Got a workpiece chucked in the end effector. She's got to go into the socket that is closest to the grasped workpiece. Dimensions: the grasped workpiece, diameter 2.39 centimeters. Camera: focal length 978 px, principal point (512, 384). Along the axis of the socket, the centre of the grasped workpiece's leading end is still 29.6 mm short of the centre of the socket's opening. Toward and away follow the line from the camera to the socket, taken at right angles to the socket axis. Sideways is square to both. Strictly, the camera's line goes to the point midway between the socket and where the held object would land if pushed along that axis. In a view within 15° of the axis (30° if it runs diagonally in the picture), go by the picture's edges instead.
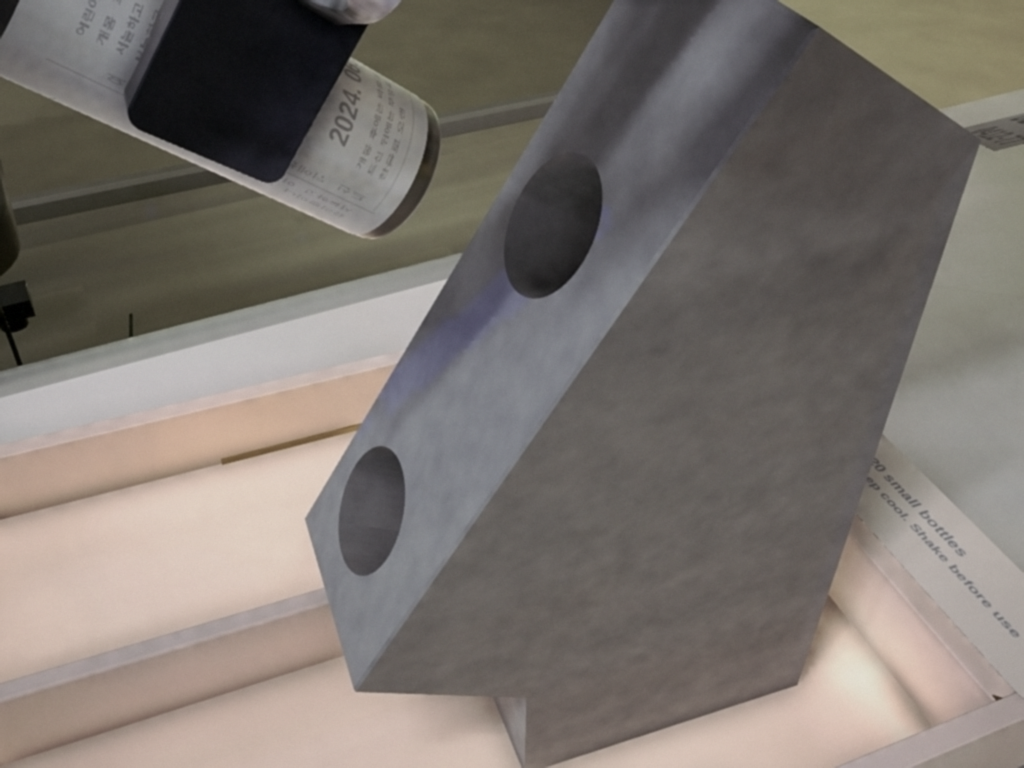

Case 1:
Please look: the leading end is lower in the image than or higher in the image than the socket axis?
lower

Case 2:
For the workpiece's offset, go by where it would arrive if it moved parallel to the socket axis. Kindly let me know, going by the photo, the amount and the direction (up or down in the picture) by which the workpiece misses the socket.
Down, 1.3 mm

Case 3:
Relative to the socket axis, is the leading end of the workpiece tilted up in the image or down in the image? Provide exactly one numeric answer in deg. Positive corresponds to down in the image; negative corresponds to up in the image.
5

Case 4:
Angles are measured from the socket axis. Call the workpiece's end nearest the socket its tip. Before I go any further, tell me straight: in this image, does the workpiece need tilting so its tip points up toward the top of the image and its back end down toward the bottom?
Yes

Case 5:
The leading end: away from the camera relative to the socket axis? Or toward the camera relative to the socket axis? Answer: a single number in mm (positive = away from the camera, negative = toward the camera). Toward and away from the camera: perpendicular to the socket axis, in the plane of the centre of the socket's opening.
2.2

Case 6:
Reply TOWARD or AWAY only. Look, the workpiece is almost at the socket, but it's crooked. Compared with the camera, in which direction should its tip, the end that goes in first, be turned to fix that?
TOWARD
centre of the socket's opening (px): (550, 225)
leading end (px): (399, 173)
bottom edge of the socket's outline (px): (522, 295)
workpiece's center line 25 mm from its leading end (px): (261, 102)
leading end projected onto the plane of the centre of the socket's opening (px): (541, 229)
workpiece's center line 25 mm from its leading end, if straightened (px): (252, 115)
